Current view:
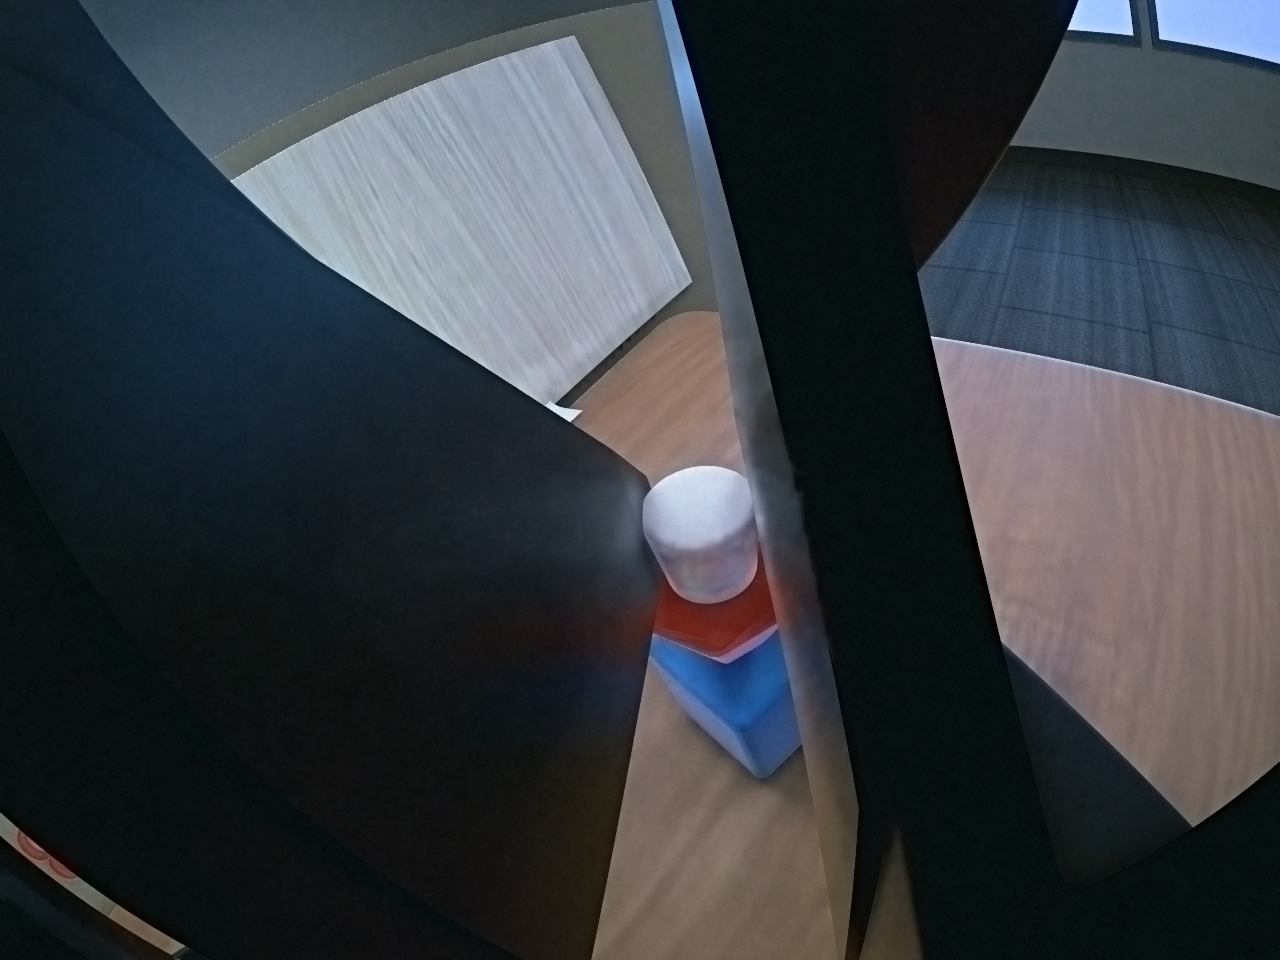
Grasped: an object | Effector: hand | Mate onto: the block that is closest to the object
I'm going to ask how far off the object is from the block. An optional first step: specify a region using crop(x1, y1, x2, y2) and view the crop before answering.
crop(530, 440, 900, 810)
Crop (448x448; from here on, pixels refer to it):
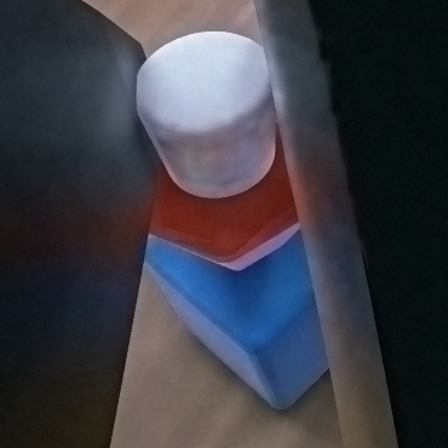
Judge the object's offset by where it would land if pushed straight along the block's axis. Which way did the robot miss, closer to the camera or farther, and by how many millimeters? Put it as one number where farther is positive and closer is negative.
-0.7 mm
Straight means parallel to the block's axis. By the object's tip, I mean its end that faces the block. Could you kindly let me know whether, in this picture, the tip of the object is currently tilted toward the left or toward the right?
The tip is tilted toward the left.
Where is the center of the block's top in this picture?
(260, 231)
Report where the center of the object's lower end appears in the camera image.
(237, 227)
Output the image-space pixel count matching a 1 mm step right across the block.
6.5
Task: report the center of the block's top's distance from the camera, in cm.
11.0 cm
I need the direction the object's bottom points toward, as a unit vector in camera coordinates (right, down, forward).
[0.24, 0.73, 0.63]
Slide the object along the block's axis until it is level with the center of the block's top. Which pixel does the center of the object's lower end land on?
(243, 241)
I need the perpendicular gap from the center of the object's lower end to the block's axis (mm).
3.2
